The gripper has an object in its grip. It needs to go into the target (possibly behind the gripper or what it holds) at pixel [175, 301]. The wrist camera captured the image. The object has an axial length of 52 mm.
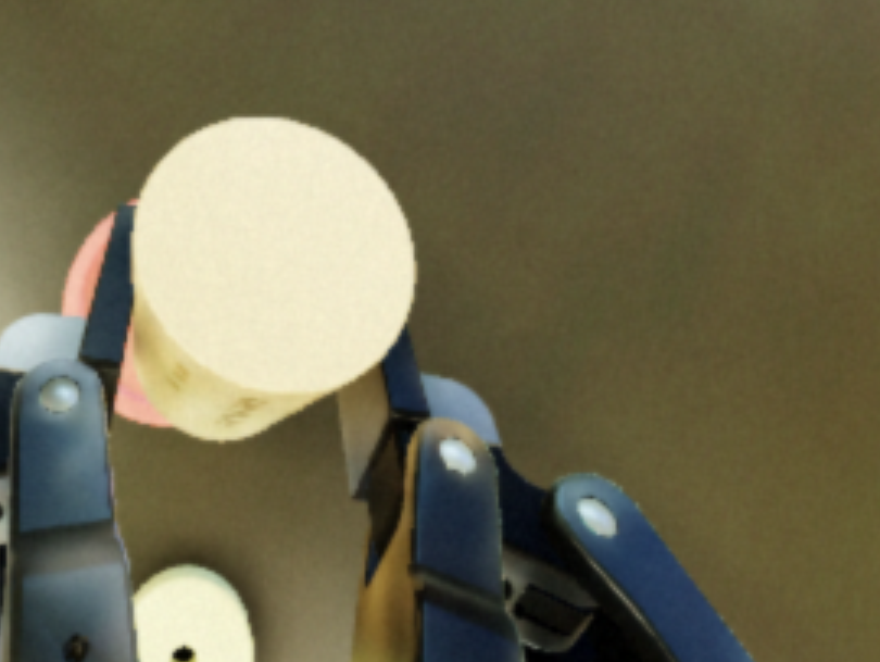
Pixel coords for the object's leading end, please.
(220, 342)
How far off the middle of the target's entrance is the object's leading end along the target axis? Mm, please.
Unclear when looking along the axis: probably 9 to 29 mm. A side view would help.
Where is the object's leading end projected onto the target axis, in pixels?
(175, 297)
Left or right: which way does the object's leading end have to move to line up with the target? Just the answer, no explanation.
Left
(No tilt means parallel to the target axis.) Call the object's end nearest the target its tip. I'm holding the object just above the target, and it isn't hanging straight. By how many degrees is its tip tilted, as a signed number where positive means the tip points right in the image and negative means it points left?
-7°
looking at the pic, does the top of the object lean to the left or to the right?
right
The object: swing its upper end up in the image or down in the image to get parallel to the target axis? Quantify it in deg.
Down, 18°
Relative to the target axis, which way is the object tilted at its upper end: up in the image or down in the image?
Up
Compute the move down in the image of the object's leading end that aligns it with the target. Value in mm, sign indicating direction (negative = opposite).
-9.0
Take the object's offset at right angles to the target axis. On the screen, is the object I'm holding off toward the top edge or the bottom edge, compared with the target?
bottom
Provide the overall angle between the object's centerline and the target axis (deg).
19°
